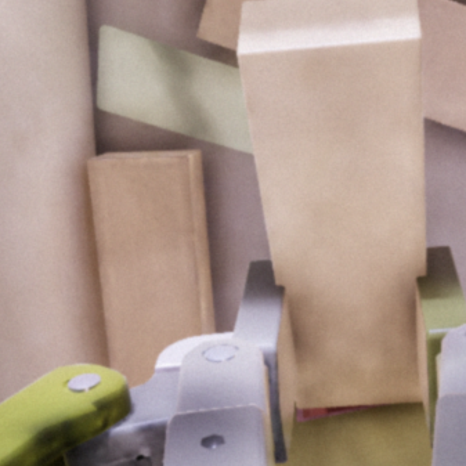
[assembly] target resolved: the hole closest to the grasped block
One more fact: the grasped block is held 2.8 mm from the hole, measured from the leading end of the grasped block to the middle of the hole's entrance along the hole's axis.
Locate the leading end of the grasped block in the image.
(361, 377)
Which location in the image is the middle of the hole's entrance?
(364, 375)
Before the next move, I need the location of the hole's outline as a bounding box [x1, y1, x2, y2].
[301, 332, 432, 418]
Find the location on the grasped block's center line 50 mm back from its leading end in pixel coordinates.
(341, 166)
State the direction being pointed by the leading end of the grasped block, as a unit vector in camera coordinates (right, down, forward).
[0.11, 0.66, 0.74]
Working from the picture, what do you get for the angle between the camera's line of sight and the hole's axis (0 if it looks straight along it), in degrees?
41°
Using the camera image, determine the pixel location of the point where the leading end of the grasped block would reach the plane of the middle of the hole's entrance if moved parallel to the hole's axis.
(365, 386)
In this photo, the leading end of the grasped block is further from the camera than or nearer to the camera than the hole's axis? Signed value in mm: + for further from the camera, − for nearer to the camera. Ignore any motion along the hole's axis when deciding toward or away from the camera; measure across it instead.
-2.7
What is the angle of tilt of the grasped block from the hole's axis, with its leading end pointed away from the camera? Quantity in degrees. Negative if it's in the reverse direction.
0
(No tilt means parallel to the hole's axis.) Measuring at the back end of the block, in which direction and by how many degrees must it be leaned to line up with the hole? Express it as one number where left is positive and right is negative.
+12°
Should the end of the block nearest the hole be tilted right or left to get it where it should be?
right
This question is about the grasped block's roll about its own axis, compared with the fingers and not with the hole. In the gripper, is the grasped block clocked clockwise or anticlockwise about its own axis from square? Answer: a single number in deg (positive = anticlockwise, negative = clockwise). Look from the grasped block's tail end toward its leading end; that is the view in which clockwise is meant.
-1
